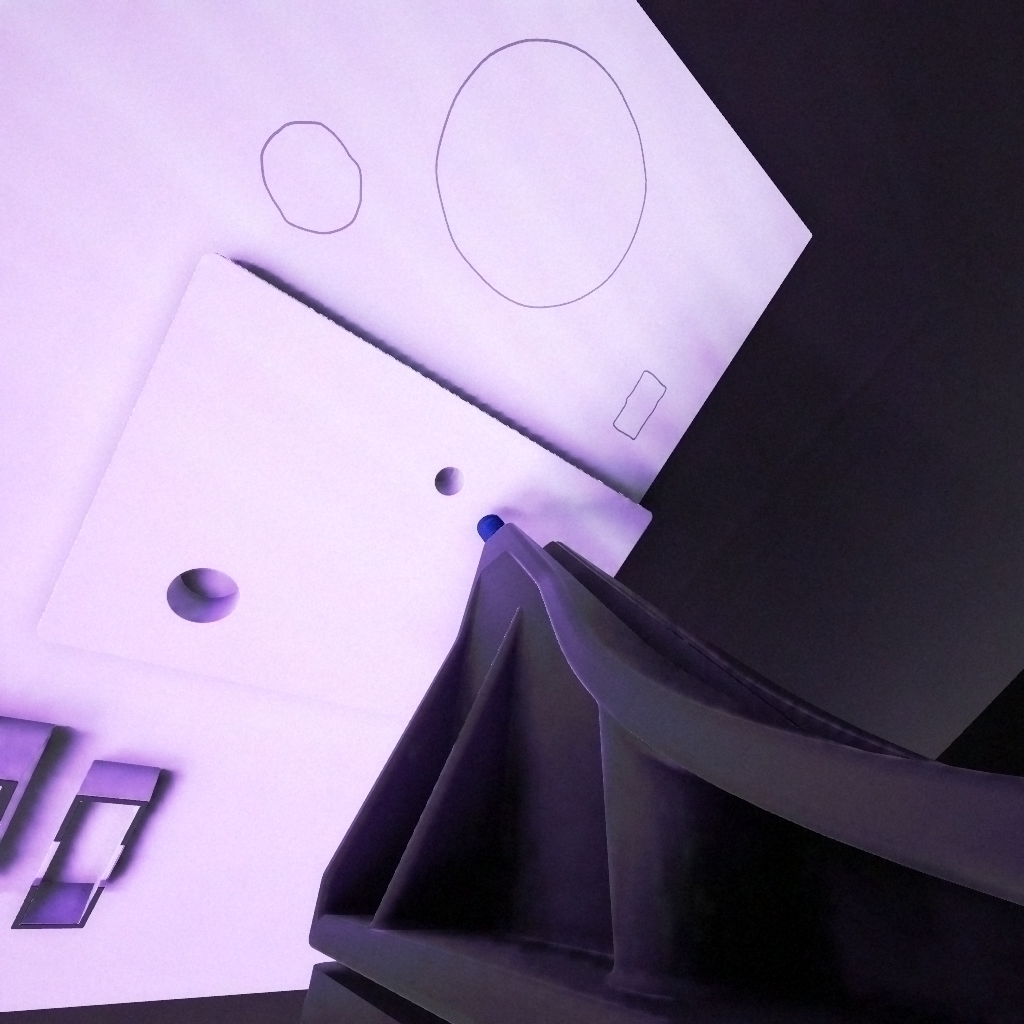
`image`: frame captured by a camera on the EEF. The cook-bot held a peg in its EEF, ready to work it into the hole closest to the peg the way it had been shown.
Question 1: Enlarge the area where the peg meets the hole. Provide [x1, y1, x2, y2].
[420, 450, 560, 590]
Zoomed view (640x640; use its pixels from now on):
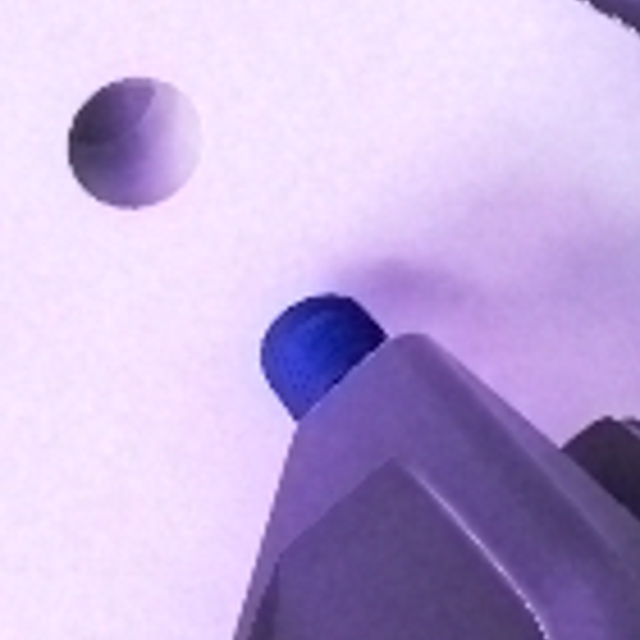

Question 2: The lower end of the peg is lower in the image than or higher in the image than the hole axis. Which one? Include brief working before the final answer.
Leading end at [316, 346], hole at [137, 144]
Gap along the axis ≈ 9.8 mm
Pushed straight in, it lands at [273, 291]
Its miss has a component of 163.2 px toward the bottom of the picture
Scale that way ≈ 13.99 px/mm
Offset = 163.2 / 13.99 = 11.7 mm
Answer: Lower

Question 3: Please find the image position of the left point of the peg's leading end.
[257, 355]

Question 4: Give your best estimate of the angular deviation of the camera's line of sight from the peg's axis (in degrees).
30

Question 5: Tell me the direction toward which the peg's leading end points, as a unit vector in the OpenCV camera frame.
[-0.35, -0.37, 0.86]

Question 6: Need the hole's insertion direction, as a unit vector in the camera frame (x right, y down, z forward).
[-0.34, -0.36, 0.87]
